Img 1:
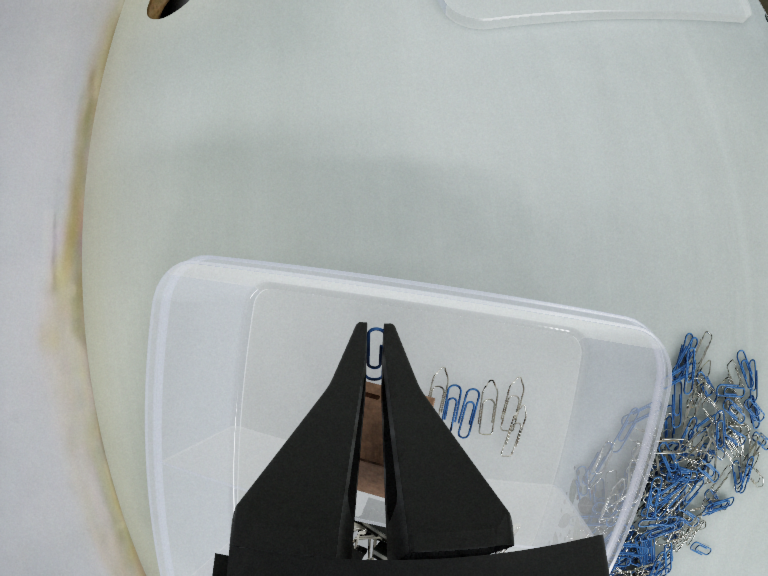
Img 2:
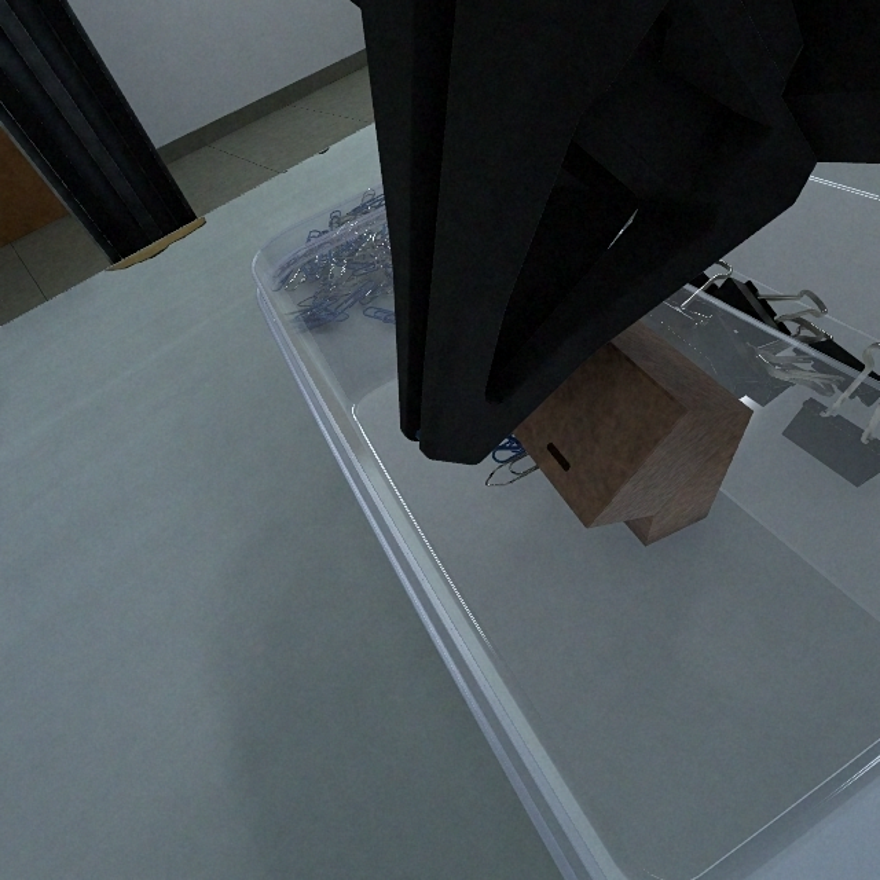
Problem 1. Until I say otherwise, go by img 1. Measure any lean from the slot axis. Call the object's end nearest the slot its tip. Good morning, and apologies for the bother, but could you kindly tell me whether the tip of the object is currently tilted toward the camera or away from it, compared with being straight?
Away
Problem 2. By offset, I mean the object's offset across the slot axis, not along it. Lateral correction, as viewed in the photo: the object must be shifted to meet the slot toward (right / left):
Left
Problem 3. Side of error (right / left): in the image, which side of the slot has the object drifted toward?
Right
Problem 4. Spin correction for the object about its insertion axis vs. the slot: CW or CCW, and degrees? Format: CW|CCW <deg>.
CW 14
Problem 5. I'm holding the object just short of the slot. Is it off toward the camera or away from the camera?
It's off toward the camera.
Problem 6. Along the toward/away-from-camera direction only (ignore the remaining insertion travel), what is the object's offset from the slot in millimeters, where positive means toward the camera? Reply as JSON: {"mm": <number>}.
{"mm": 3.9}
